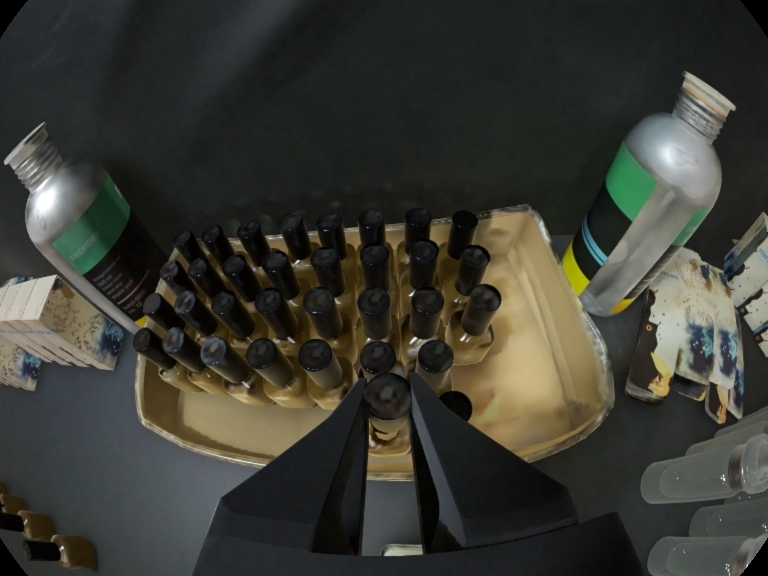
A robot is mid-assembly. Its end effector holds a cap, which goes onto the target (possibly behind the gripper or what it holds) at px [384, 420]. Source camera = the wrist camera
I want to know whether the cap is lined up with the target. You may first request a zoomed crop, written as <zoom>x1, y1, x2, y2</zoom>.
<zoom>340, 360, 440, 460</zoom>
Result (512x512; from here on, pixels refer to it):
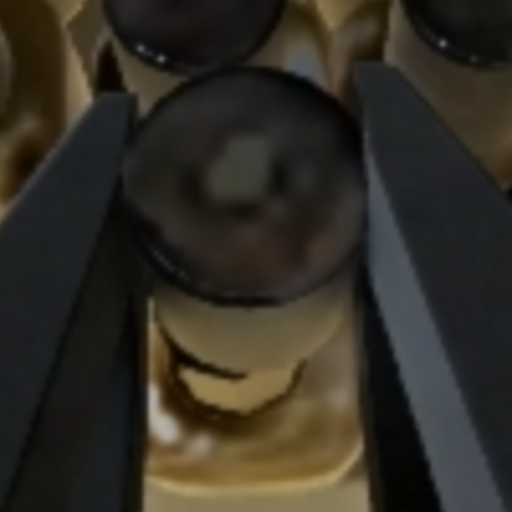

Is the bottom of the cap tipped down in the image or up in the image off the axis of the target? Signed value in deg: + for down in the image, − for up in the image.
1.1

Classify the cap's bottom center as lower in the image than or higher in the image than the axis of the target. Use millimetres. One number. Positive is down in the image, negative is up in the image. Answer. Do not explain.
-2.0

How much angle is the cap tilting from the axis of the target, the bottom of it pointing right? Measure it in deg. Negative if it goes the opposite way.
-1.0

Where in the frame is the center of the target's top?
(226, 309)

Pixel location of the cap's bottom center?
(251, 276)

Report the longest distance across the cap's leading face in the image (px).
204

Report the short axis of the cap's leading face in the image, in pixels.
194

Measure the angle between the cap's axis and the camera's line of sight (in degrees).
11.5

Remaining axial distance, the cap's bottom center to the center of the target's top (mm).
Unclear from nearly end-on: about 0 to 11 mm. A side view would settle it.

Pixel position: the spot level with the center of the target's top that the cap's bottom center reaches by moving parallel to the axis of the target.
(252, 284)

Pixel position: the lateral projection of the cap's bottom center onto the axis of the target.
(224, 302)

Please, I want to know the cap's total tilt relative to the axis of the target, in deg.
1.4
